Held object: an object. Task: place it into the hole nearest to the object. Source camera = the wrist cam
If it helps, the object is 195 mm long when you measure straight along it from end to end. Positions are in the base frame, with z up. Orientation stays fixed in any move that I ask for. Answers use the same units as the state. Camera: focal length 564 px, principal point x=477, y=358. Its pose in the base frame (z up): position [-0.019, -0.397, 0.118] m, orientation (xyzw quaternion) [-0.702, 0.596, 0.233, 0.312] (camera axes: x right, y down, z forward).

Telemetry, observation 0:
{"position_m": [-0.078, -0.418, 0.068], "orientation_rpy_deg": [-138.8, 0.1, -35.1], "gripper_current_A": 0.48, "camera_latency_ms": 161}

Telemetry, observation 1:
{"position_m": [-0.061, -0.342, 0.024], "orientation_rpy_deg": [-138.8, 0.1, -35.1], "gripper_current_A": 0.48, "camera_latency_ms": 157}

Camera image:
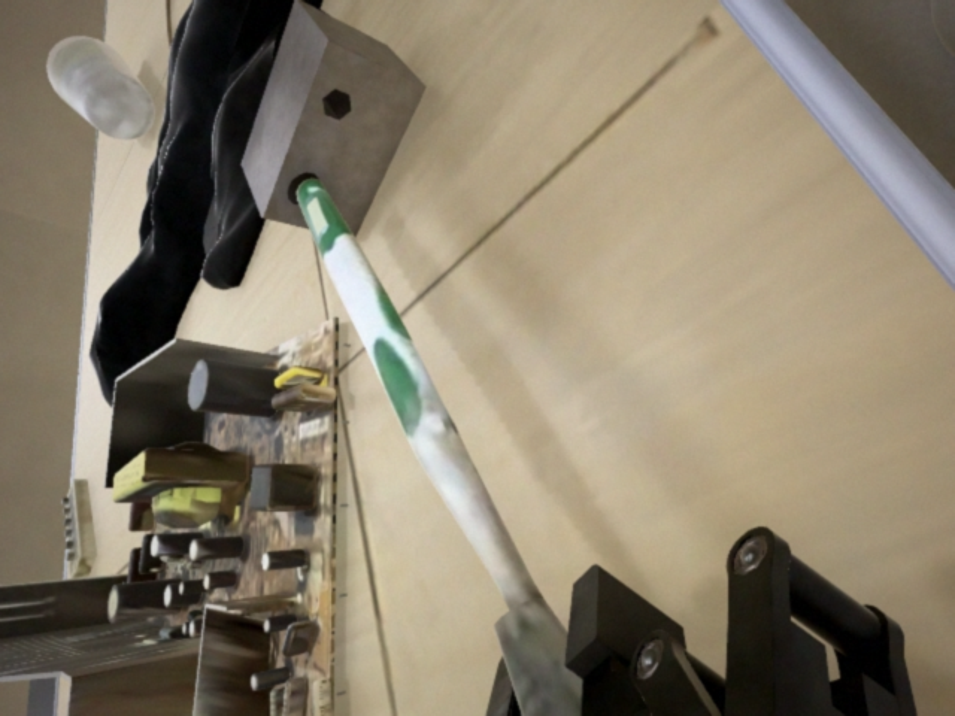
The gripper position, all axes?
[-0.061, -0.342, 0.024]
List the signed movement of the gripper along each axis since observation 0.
[0.017, 0.076, -0.044]
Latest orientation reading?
[-138.8, 0.1, -35.1]
